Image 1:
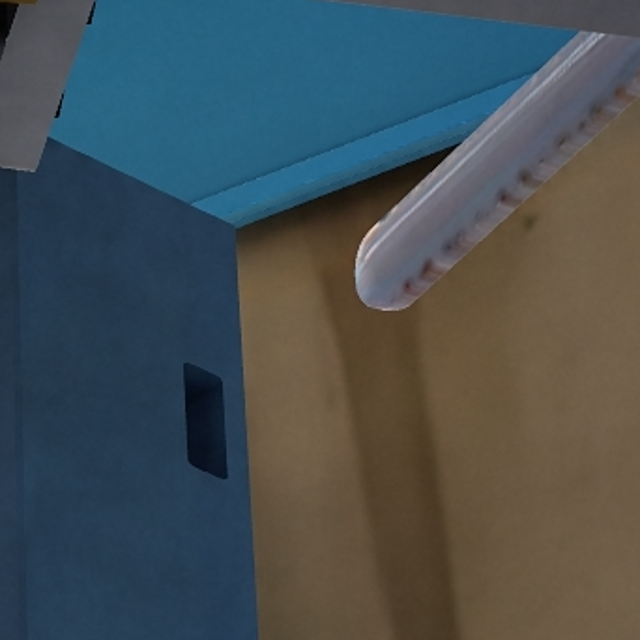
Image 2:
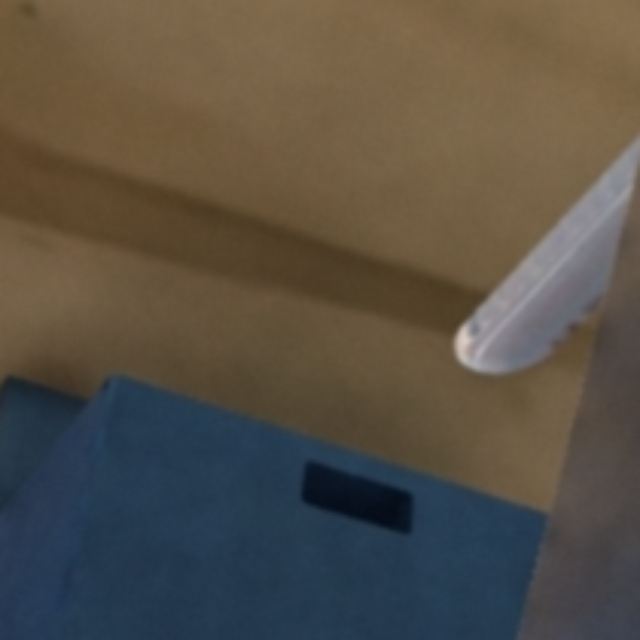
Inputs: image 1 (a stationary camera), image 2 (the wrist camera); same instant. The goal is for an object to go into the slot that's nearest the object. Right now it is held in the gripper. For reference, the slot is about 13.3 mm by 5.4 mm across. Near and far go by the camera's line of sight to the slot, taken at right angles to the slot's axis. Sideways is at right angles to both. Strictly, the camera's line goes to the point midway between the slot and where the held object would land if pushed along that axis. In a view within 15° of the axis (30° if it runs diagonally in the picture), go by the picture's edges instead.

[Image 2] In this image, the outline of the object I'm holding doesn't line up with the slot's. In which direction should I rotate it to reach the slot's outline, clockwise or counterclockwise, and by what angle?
Clockwise, 8°.
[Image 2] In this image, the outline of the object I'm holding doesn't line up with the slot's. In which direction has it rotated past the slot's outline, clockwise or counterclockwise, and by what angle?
Counterclockwise, 8°.
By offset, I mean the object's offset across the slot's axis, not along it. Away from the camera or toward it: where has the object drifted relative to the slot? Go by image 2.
Toward it
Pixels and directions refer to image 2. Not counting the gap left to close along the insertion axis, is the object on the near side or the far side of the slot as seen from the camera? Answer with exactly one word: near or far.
near
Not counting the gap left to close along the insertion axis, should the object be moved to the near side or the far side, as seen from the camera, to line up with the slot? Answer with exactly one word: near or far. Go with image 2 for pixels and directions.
far
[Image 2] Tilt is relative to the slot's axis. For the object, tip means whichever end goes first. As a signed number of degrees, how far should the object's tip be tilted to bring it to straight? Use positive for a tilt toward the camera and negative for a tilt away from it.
+6°
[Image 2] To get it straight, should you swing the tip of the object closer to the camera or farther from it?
closer
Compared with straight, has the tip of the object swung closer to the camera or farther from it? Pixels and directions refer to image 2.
farther
